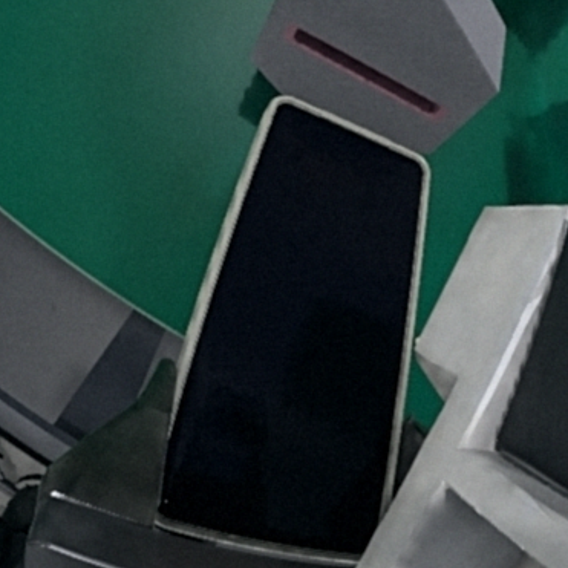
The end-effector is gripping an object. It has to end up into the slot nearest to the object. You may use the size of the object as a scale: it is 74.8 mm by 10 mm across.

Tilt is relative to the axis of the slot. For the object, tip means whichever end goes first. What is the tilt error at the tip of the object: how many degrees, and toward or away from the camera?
3° away from the camera
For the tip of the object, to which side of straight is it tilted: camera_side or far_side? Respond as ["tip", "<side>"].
["tip", "far_side"]
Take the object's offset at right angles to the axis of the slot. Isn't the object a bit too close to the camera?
No
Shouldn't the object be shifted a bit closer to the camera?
Yes
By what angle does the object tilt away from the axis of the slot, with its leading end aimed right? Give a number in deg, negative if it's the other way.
-6
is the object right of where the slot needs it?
yes
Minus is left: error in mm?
3 mm
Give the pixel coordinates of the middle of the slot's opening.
[366, 74]
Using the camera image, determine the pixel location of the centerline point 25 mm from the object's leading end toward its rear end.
[342, 178]
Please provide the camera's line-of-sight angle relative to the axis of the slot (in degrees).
46
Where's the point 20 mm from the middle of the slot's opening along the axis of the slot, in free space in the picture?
[354, 105]
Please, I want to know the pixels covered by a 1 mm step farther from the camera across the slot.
1.5
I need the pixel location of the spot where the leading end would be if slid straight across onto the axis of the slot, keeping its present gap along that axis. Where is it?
[348, 122]
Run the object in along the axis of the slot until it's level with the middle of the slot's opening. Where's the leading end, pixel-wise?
[370, 82]
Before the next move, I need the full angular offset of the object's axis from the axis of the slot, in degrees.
6
